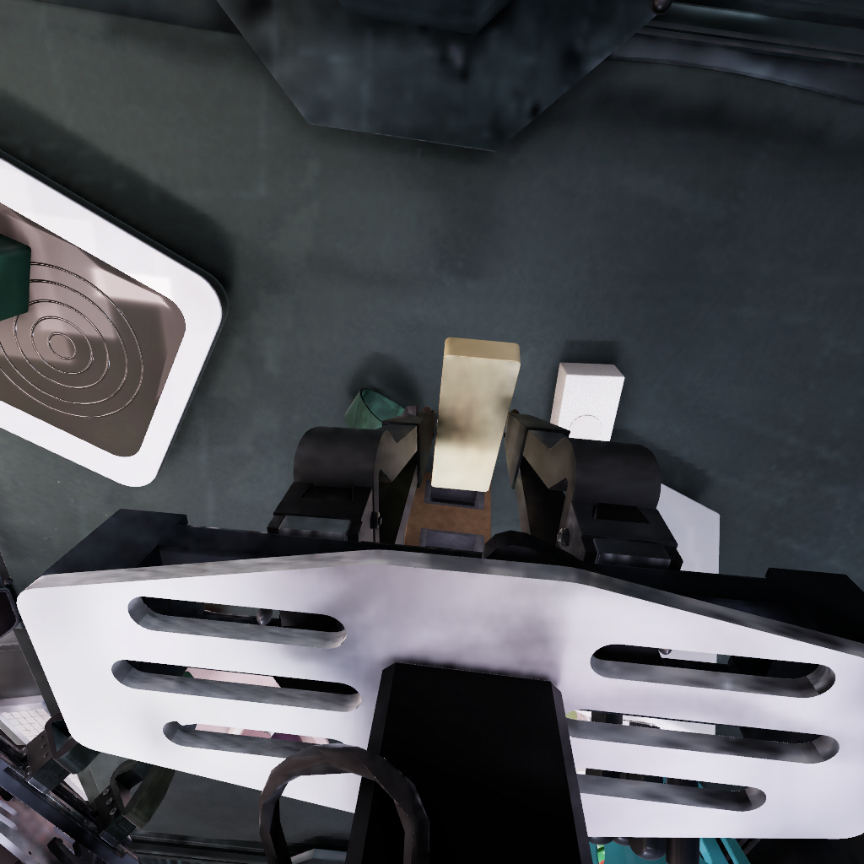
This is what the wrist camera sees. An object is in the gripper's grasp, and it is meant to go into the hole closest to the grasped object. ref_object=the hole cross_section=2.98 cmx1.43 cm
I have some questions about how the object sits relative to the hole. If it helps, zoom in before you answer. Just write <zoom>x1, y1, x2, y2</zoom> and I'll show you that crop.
<zoom>250, 260, 640, 650</zoom>
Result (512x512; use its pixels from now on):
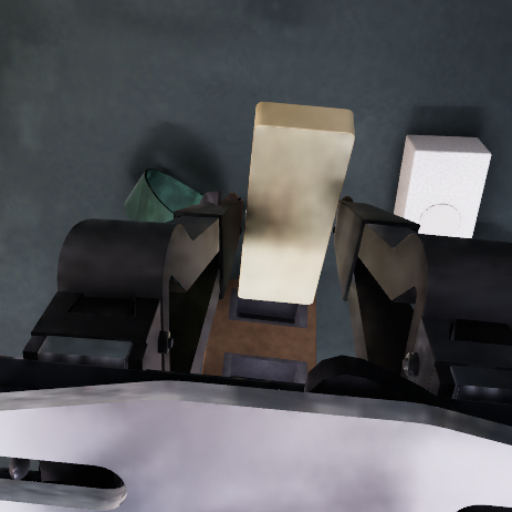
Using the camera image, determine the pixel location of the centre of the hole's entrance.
[264, 374]
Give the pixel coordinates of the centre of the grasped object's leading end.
[275, 290]
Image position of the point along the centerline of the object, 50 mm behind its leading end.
[293, 187]
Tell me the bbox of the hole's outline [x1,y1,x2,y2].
[229, 356, 298, 393]
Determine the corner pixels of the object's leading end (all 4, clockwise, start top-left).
[239, 275], [312, 282], [312, 305], [237, 298]
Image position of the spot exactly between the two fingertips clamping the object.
[288, 217]
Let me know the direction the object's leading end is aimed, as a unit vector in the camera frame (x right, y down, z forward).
[-0.06, 0.66, 0.75]
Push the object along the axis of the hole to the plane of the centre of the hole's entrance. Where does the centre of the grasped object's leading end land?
[254, 388]
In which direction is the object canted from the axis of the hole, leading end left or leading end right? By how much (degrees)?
right, 1°
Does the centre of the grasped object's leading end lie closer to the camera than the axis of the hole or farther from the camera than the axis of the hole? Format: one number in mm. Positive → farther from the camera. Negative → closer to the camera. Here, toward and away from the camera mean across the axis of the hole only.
-8
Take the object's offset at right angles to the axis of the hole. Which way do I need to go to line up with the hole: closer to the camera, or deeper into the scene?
Deeper into the scene.
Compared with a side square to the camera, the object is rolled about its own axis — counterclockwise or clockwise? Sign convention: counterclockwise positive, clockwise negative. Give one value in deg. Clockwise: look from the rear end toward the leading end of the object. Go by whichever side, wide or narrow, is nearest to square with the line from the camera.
6
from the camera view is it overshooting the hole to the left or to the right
to the left
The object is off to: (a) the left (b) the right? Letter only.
a
